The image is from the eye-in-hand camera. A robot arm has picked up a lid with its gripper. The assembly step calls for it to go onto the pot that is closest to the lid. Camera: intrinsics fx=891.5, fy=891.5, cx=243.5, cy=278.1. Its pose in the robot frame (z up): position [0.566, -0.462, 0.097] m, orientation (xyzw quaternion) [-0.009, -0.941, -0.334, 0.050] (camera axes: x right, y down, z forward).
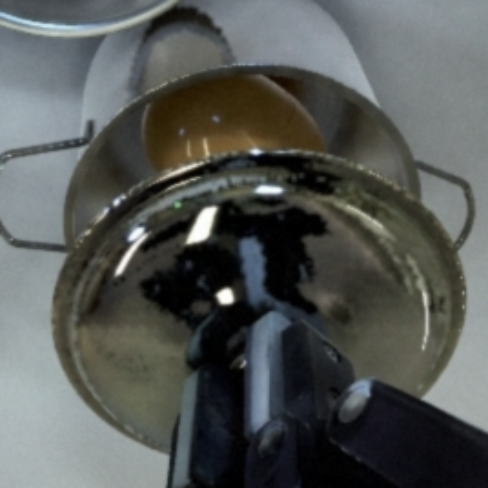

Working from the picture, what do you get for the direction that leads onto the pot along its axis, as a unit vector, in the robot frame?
[0.00, 0.00, -1.00]

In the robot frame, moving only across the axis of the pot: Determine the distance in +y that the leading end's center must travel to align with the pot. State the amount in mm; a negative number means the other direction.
-0.2

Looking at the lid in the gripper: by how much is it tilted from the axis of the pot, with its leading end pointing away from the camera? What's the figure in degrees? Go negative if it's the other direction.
+1

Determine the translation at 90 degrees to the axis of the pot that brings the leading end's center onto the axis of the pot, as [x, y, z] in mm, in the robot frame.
[-0.4, -0.2, 0.0]

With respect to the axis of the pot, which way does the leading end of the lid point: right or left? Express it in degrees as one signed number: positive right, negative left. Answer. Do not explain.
+2

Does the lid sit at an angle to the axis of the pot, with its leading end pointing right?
Yes
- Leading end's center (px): (260, 329)
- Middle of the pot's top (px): (245, 230)
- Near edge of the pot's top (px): (217, 66)
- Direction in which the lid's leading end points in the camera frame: [-0.06, -0.61, 0.79]
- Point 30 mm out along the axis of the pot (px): (257, 303)
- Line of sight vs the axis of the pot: 36 degrees
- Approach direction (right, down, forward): [-0.10, -0.63, 0.77]
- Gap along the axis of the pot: 39.0 mm
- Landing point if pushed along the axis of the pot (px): (244, 230)
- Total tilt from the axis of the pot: 2 degrees
